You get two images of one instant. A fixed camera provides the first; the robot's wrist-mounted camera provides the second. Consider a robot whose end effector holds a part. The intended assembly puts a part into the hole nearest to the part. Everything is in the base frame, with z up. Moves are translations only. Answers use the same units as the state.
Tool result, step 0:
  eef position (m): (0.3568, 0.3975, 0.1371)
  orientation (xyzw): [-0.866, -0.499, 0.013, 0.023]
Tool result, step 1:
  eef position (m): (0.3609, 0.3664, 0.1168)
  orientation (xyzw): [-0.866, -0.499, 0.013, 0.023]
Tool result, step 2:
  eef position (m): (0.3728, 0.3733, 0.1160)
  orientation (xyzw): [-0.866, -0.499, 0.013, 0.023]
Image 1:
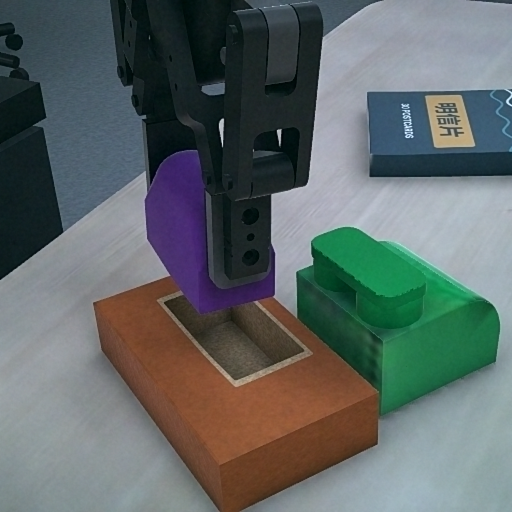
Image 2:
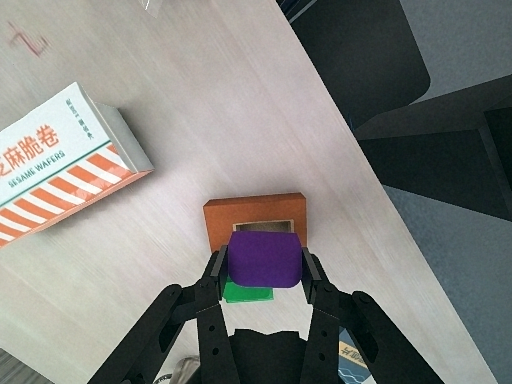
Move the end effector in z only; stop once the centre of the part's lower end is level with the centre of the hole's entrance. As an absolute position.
(0.3728, 0.3733, 0.0844)
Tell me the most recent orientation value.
[-0.866, -0.499, 0.013, 0.023]
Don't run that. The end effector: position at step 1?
(0.3609, 0.3664, 0.1168)
